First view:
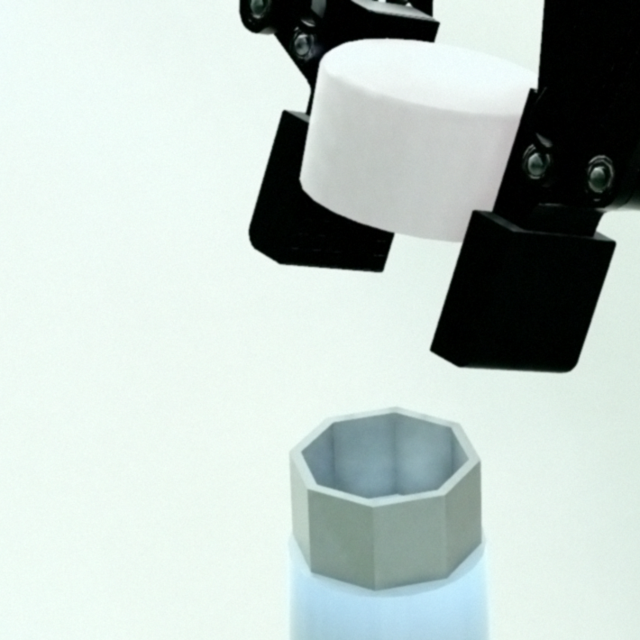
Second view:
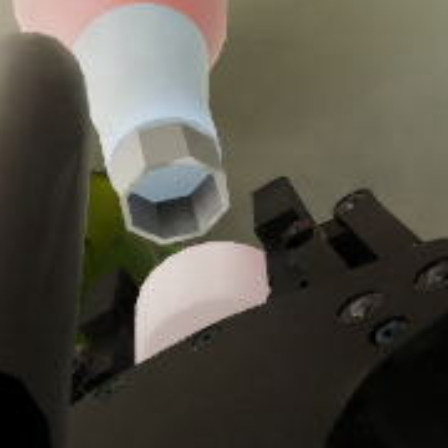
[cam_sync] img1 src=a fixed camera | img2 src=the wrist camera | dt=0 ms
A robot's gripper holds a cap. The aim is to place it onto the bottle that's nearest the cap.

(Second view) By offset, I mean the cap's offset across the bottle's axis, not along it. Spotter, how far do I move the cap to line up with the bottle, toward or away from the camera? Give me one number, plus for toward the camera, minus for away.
-5 mm
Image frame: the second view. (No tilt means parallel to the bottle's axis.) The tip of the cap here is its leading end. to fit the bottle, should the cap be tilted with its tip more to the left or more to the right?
left
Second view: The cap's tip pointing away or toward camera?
away
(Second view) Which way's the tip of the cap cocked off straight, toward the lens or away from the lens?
Away
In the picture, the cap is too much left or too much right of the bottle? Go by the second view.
Too much right
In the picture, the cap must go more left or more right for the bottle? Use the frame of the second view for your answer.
More left
